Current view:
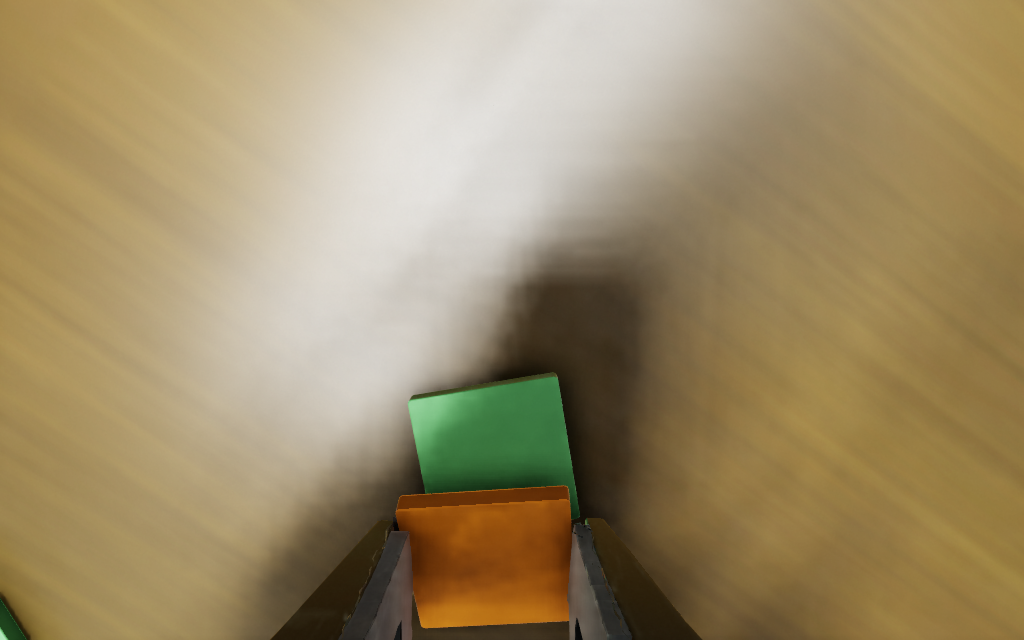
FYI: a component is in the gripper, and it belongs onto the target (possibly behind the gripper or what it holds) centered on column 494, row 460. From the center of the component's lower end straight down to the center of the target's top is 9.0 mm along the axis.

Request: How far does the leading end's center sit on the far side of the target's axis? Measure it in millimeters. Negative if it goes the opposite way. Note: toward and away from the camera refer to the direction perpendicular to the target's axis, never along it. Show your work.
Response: Leading end at (491, 551), target at (494, 460)
Gap along the axis ≈ 9.0 mm
Pushed straight on, it lands at (493, 524)
Its miss has a component of 63.5 px further from the camera
Scale that way ≈ 5.72 px/mm
Offset = 63.5 / 5.72 = 11.1 mm
Final answer: 11.1
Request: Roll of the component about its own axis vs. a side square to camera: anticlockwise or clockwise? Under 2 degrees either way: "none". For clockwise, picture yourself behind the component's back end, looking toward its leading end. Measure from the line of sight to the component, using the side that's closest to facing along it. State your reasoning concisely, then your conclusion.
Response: Across its leading end, its midline runs from (411, 556) to (572, 547)
Square to the camera, that would run from (410, 547) to (572, 555)
So it's rolled about 8° anticlockwise
Final answer: Anticlockwise
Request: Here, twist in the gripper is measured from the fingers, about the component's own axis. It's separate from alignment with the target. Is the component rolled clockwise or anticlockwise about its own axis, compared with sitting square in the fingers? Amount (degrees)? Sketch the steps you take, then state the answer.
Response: Across its leading end, its midline runs from (411, 556) to (572, 547)
Square in the fingers, that would run from (411, 549) to (572, 553)
So it's rolled about 6° anticlockwise
Final answer: Anticlockwise, 6 degrees
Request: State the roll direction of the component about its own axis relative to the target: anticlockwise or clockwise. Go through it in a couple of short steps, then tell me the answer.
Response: Across its leading end, its midline runs from (411, 556) to (572, 547)
Matched to the target, that would run from (413, 560) to (571, 542)
So it's rolled about 5° clockwise
Final answer: Clockwise
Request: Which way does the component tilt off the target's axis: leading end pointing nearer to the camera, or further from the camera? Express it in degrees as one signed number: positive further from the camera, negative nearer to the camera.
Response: -18
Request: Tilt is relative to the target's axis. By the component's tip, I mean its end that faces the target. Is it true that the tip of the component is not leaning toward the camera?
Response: No
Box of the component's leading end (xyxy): [398, 484, 576, 611]
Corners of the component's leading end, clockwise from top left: (398, 494), (568, 484), (576, 603), (424, 611)
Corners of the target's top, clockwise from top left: (405, 400), (558, 375), (581, 519), (434, 542)
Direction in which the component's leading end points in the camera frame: [0.01, -0.45, 0.89]
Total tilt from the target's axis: 18 degrees
